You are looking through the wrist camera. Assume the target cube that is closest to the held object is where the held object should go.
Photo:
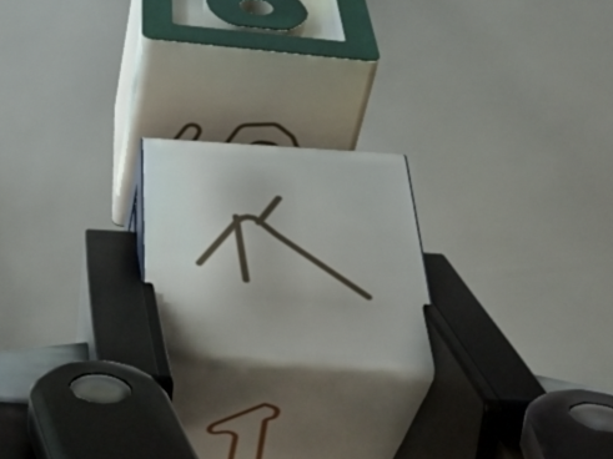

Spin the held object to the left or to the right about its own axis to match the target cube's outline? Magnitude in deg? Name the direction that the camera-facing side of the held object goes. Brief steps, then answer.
Across its leading end, its midline runs from (125, 216) to (374, 232)
Matched to the target cube, that would run from (125, 215) to (373, 233)
So it's rolled about 1° to the left
Answer: Right, 1°
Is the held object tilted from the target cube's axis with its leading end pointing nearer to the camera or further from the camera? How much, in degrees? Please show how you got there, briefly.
If it were straight, the held object would be seen about 39° from end-on
It's seen about 51° from end-on
Its rear end leans 51 - 39 = 12° further from the camera, so its leading end points nearer to the camera
Answer: Nearer, 12°
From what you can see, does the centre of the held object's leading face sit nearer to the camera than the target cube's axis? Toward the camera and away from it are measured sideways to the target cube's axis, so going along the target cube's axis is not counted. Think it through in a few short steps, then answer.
Leading end at (249, 224), target cube at (240, 148)
Gap along the axis ≈ 13.6 mm
Pushed straight on, it lands at (243, 158)
Its miss has a component of 10.2 px further from the camera
Scale that way ≈ 6.23 px/mm
Offset = 10.2 / 6.23 = 1.6 mm
Answer: No
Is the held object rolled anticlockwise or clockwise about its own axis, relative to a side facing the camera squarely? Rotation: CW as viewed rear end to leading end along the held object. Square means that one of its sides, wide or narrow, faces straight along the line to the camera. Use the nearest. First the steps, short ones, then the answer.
Across its leading end, its midline runs from (125, 216) to (374, 232)
Square to the camera, that would run from (125, 235) to (378, 213)
So it's rolled about 14° clockwise
Answer: Clockwise
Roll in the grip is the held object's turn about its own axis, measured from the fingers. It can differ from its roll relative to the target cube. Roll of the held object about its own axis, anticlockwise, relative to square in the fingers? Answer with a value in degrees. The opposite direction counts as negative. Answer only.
0
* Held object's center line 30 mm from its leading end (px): (271, 441)
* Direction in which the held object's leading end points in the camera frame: [0.04, -0.74, 0.67]
